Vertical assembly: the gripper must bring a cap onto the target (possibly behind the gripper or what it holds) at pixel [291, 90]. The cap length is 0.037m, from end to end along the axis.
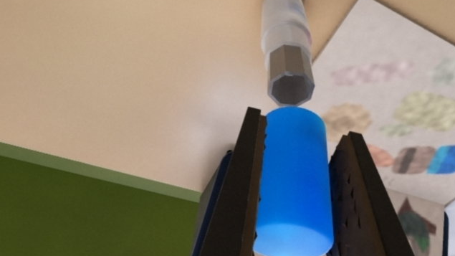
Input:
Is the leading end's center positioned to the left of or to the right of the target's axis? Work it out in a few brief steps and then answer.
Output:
Leading end at (292, 129), target at (291, 90)
Gap along the axis ≈ 13.3 mm
Pushed straight on, it lands at (290, 104)
Its miss has a component of 2.1 px to the left
Scale that way ≈ 2.51 px/mm
Offset = 2.1 / 2.51 = 0.8 mm
Answer: left
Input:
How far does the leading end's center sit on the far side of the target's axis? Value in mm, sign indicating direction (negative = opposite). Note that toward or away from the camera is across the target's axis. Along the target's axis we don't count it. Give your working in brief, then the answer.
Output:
Leading end at (292, 129), target at (291, 90)
Gap along the axis ≈ 13.3 mm
Pushed straight on, it lands at (290, 104)
Its miss has a component of 13.8 px further from the camera
Scale that way ≈ 1.9 px/mm
Offset = 13.8 / 1.9 = 7.3 mm
Answer: 7.3
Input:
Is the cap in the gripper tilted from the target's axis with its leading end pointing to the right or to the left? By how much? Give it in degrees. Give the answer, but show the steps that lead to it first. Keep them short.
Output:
Leading end at (292, 129)
30 mm back along its center line: (288, 215)
If it were straight, that would be at (300, 212)
The difference has a component of 12.1 px to the left
At about 3.6 px/mm, that's 12.1 / 3.6 = 3.4 mm
Its back end leans asin(3.4 / 30) = 7° that way, so its leading end points to the right
Answer: 7° right
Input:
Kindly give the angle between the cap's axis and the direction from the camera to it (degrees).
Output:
50
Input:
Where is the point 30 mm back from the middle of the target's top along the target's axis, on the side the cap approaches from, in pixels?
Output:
(297, 154)
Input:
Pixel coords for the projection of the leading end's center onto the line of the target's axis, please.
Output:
(293, 114)
